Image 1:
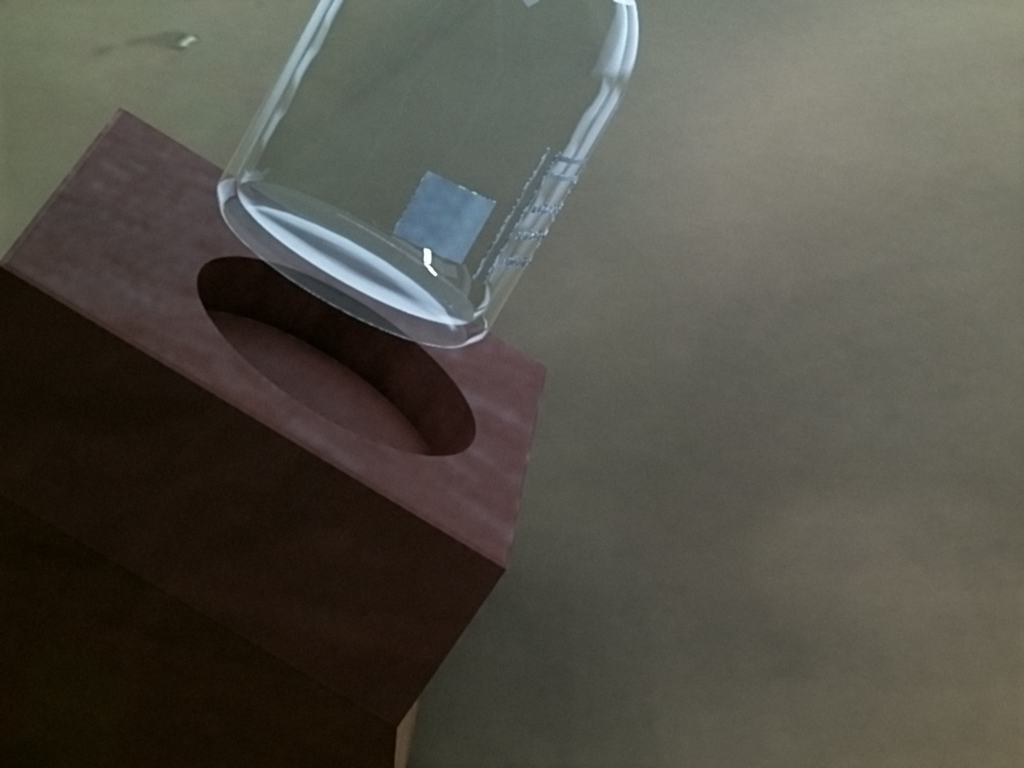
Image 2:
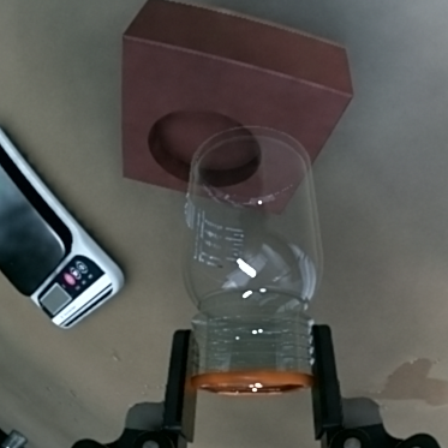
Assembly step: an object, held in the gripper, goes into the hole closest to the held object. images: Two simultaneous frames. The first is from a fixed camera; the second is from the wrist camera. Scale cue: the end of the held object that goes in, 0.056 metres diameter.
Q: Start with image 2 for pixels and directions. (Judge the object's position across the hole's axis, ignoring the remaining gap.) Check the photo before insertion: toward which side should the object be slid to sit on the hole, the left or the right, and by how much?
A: The left, 23.5 mm
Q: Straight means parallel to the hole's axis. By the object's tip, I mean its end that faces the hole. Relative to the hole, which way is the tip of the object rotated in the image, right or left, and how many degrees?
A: Left, 6 degrees
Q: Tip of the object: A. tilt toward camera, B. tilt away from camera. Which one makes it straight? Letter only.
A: A
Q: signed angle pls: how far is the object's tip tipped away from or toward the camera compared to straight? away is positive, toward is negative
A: +2°
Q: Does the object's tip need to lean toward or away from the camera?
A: It needs to lean toward the camera.
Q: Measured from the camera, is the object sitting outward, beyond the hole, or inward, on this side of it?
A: Inward
